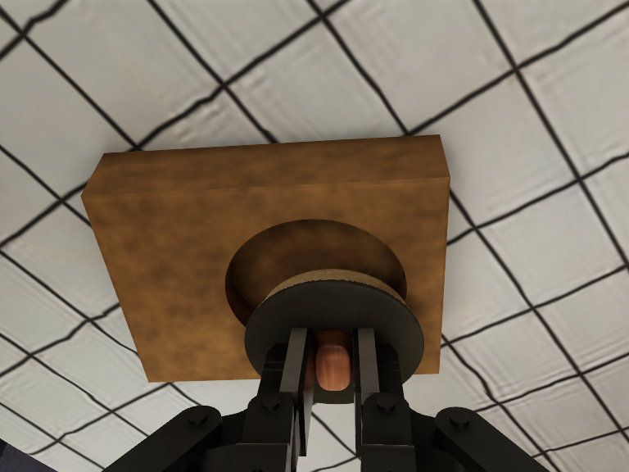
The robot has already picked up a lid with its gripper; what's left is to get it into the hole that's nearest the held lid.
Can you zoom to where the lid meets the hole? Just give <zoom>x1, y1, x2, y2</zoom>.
<zoom>150, 102, 520, 472</zoom>
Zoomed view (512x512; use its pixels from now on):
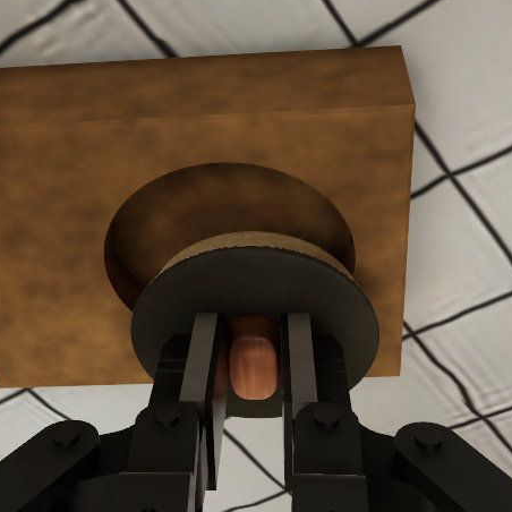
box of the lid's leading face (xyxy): [150, 228, 361, 377]
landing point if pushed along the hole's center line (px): (255, 299)

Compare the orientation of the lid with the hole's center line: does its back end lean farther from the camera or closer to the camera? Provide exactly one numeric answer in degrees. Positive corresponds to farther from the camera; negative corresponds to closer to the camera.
0
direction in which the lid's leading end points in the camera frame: [0.05, -0.62, 0.78]
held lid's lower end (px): (255, 308)
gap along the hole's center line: 3 mm
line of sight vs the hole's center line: 43°

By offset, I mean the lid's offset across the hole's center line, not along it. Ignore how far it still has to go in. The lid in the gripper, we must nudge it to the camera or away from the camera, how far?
To the camera, 12 mm.
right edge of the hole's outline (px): (354, 266)
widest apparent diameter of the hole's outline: 251 px
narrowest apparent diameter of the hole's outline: 184 px
